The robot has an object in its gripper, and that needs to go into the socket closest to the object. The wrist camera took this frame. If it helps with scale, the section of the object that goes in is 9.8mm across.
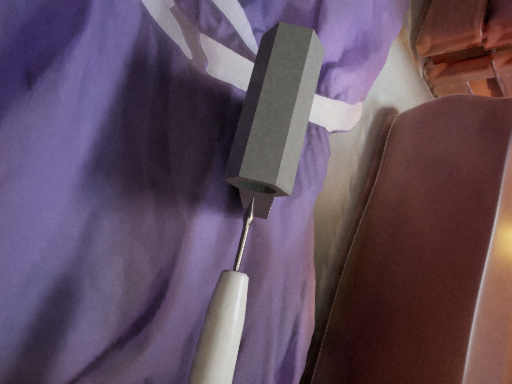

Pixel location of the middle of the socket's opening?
(256, 187)

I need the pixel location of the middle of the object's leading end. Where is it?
(253, 197)

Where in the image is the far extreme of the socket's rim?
(255, 191)

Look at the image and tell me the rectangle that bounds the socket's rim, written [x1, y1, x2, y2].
[237, 181, 276, 193]

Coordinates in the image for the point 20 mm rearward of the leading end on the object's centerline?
(235, 274)

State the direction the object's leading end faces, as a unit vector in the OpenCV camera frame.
[0.22, -0.95, 0.22]

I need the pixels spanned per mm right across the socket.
3.8

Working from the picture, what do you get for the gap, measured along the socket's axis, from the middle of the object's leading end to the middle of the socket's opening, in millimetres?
3.0

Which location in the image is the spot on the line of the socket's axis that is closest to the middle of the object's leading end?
(253, 198)

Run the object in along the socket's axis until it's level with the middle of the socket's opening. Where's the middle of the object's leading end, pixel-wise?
(256, 186)

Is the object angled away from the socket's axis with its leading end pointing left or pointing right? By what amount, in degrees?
1 degree left

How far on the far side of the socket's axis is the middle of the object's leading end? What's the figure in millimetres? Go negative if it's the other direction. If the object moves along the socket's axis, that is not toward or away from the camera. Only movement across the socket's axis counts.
-1.7
